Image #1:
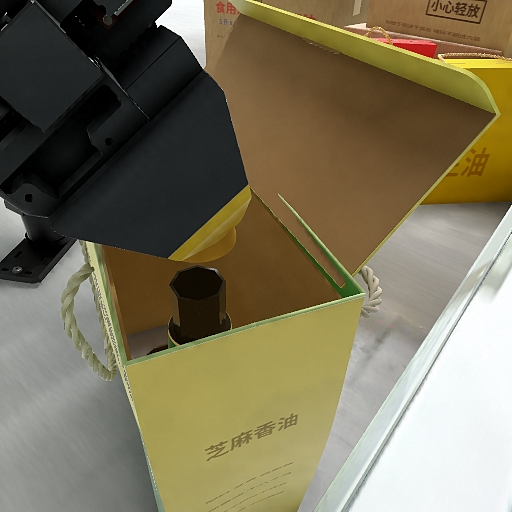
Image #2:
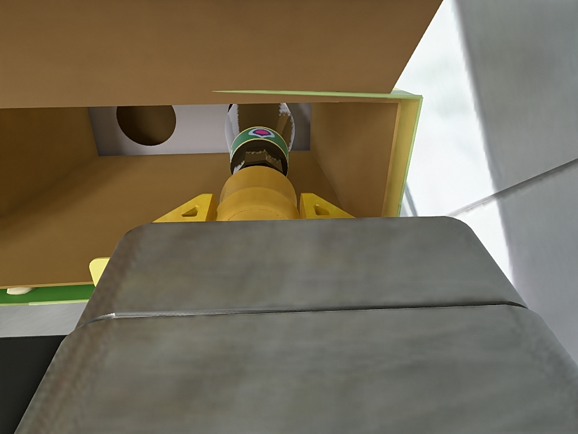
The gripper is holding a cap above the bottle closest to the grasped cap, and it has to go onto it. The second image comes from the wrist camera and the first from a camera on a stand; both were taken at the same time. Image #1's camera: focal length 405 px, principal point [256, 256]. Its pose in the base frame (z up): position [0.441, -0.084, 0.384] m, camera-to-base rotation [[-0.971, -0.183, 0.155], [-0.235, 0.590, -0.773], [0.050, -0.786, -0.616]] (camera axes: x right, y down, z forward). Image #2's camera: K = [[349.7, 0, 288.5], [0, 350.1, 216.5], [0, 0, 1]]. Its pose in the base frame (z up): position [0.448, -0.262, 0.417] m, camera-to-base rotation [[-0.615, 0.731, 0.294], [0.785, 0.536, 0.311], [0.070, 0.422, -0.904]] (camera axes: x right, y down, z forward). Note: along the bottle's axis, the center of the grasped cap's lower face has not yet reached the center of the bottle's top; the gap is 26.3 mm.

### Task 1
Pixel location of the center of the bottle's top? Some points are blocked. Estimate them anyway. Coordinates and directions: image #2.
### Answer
[259, 185]
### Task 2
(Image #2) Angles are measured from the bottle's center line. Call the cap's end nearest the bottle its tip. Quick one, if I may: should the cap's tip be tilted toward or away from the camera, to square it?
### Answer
Away
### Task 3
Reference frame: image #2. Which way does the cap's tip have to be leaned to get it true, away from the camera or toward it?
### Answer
Away
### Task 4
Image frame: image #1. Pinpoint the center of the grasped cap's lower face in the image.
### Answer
[200, 240]
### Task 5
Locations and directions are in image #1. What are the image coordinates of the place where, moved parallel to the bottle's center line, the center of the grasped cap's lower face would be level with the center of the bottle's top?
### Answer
[201, 282]
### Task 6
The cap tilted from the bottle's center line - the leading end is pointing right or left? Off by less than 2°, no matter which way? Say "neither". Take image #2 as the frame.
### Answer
neither
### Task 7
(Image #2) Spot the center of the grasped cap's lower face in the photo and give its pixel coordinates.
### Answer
[258, 201]
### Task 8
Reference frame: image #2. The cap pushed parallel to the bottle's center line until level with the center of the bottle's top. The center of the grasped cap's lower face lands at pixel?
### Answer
[259, 181]
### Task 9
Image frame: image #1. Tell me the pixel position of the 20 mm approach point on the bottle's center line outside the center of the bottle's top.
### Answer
[196, 251]
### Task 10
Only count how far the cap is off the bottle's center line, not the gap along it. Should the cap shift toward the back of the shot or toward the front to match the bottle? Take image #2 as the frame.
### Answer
Toward the back
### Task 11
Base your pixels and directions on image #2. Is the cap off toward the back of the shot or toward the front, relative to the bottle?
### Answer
Toward the front
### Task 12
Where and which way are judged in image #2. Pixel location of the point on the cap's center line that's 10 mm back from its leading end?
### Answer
[258, 211]
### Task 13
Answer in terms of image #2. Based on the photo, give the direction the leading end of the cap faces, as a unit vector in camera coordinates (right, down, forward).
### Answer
[-0.05, -0.47, 0.88]
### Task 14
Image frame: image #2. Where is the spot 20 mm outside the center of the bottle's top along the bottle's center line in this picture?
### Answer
[258, 200]
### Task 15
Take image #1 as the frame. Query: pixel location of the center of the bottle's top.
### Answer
[197, 282]
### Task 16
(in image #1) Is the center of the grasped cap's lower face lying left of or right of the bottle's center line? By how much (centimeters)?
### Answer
0.20 cm right
